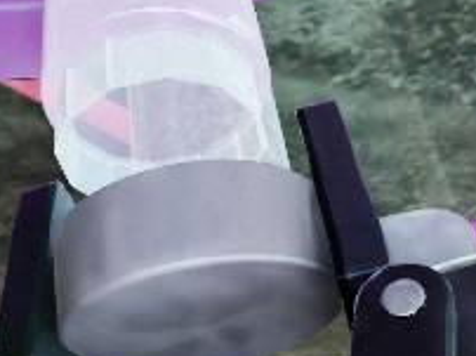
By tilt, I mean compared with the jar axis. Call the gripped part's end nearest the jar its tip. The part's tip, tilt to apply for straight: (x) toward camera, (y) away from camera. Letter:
y
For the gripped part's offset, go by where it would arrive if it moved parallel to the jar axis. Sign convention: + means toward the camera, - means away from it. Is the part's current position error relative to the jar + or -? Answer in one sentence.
The error is +.
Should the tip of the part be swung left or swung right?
It should be swung right.
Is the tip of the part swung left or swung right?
It's swung left.
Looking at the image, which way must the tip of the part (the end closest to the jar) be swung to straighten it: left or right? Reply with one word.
right
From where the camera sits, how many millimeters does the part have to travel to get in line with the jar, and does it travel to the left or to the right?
3.1 mm, to the left
